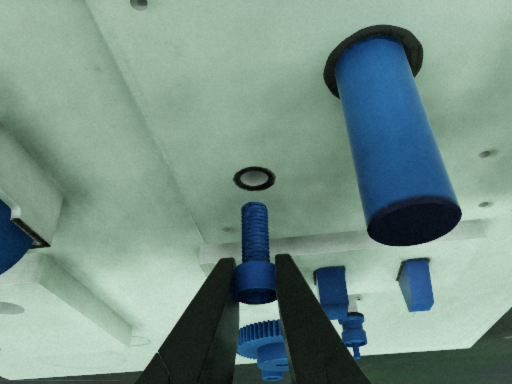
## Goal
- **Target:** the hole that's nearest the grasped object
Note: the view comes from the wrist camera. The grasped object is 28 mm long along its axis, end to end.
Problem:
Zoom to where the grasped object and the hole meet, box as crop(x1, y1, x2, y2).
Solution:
crop(160, 160, 340, 340)
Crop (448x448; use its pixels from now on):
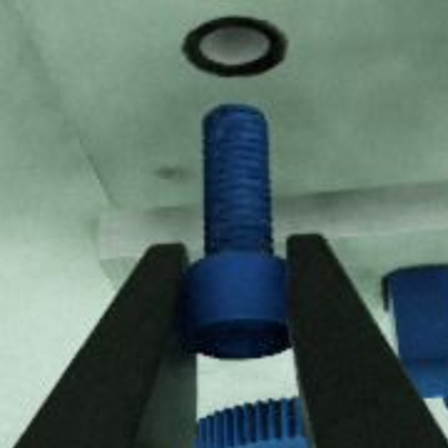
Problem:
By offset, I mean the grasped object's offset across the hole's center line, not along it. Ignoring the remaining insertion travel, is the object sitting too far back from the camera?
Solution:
Yes.
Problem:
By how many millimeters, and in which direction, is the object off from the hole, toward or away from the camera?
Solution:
3.9 mm away from the camera
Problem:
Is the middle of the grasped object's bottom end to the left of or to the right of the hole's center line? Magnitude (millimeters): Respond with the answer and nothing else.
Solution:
Left, 0.4 mm
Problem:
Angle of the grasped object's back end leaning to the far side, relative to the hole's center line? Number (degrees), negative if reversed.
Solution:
+0.1
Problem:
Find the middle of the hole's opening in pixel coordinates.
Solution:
(234, 48)
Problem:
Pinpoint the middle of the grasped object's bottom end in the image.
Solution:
(234, 121)
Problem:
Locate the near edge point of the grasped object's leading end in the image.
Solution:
(234, 103)
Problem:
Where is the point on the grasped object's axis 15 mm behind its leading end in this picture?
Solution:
(238, 233)
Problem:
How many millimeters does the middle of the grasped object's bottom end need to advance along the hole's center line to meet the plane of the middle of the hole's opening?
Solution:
8.1 mm
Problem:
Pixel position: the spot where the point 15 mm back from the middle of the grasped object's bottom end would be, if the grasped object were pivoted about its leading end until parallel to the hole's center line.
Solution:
(239, 232)
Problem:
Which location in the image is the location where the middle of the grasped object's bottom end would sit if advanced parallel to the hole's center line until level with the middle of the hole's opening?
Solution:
(232, 67)
